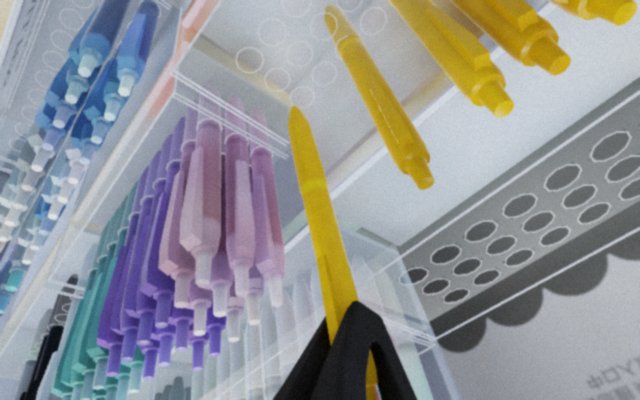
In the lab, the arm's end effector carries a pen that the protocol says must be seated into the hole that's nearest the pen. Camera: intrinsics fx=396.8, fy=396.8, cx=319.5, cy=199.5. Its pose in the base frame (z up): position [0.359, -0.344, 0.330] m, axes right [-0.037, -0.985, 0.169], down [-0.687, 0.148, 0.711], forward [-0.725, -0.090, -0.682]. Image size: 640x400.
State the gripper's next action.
Tilt the pen's tail end 10° toward the camera, pivoting on its leading end. Move the pen 5 mm right and 2 mm toward the camera. Then guide it straight in.
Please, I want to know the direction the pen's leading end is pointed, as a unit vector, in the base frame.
[0.18, 0.04, -0.98]
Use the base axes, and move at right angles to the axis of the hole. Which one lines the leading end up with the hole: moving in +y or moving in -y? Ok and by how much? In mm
-y, 5 mm
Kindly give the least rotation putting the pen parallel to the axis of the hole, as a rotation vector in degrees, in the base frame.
[-2, 10, 0]
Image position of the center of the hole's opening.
(302, 97)
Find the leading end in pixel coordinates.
(294, 107)
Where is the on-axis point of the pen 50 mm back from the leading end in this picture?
(313, 185)
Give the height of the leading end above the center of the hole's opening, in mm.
4 mm
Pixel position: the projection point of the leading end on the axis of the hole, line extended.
(303, 102)
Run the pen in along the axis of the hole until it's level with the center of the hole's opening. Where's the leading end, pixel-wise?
(292, 102)
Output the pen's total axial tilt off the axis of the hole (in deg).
10°
